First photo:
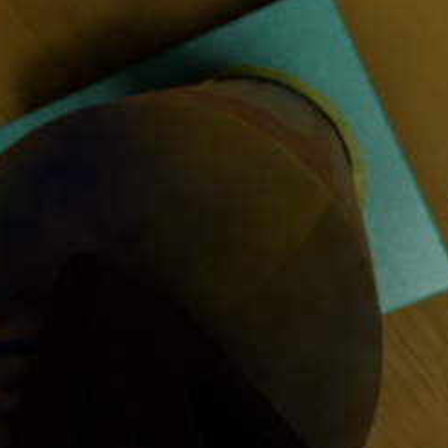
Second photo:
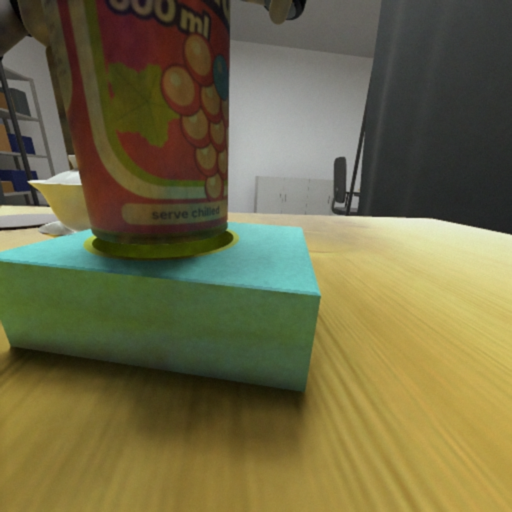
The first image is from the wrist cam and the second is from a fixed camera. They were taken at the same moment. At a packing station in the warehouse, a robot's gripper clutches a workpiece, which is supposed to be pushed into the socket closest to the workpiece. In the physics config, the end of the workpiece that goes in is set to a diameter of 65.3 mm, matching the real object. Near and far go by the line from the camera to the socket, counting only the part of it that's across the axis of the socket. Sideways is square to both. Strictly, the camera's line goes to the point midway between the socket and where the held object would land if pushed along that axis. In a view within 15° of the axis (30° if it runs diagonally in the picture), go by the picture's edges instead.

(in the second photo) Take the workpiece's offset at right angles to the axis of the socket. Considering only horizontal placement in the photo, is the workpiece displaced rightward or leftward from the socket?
It's displaced leftward.

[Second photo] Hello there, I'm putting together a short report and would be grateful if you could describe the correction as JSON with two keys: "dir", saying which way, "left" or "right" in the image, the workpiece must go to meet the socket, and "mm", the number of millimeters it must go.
{"dir": "right", "mm": 1}

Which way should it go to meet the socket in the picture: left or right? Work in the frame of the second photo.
Right
